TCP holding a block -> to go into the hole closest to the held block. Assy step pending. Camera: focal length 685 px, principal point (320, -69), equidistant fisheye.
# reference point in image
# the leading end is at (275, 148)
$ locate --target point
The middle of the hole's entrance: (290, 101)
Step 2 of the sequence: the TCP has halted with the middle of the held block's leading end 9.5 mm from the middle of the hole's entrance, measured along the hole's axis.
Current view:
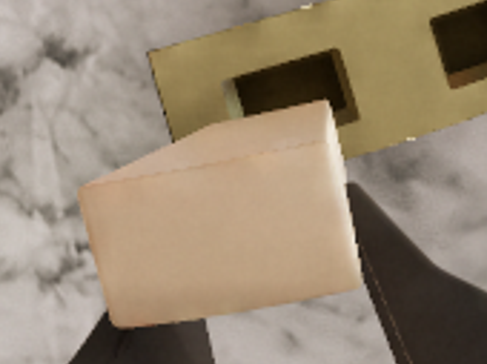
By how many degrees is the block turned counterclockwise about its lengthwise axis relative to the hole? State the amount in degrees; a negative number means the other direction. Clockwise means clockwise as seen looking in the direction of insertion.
-3
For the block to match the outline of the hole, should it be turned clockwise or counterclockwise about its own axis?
counterclockwise
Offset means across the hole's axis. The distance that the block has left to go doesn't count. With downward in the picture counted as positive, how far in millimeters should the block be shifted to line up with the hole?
-9.0 mm
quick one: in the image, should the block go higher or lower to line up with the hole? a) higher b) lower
a
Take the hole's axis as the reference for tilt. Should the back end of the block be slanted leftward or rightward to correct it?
It should be slanted rightward.
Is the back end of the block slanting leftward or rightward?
It slants leftward.
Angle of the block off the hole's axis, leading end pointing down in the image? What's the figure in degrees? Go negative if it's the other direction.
1
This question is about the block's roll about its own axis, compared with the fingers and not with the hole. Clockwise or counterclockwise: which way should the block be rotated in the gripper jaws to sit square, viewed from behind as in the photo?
Counterclockwise
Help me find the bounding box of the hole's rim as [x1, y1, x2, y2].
[219, 46, 361, 154]
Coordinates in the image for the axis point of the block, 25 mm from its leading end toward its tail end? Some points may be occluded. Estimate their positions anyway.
(264, 166)
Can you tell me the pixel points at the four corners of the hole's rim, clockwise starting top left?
(219, 80), (339, 46), (361, 119), (241, 154)
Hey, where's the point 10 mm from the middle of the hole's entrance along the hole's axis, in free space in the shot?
(290, 104)
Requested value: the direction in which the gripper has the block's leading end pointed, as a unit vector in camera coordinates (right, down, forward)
[0.01, 0.19, 0.98]
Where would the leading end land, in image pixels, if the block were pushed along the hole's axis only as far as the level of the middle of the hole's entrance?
(276, 142)
